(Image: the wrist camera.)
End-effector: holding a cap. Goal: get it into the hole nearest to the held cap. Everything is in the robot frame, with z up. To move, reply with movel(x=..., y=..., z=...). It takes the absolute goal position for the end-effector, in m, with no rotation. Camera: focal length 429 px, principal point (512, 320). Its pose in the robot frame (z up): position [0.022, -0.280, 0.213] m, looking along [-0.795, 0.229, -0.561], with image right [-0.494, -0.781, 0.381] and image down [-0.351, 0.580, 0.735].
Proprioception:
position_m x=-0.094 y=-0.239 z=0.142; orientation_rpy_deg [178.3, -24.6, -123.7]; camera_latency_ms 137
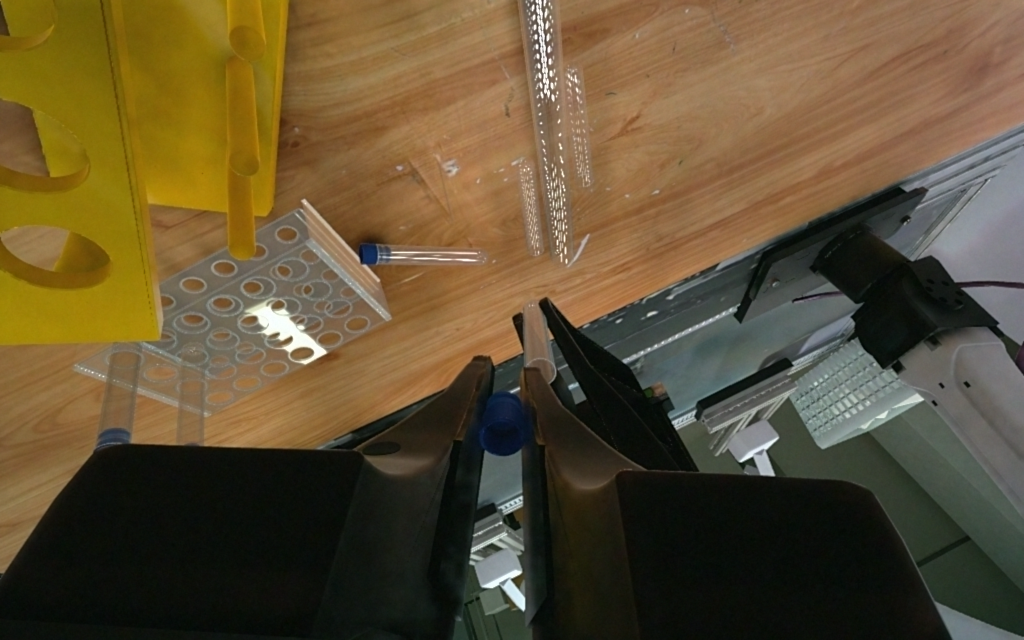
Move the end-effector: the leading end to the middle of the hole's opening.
movel(x=-0.122, y=-0.246, z=0.126)
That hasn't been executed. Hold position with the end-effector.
movel(x=-0.094, y=-0.239, z=0.142)
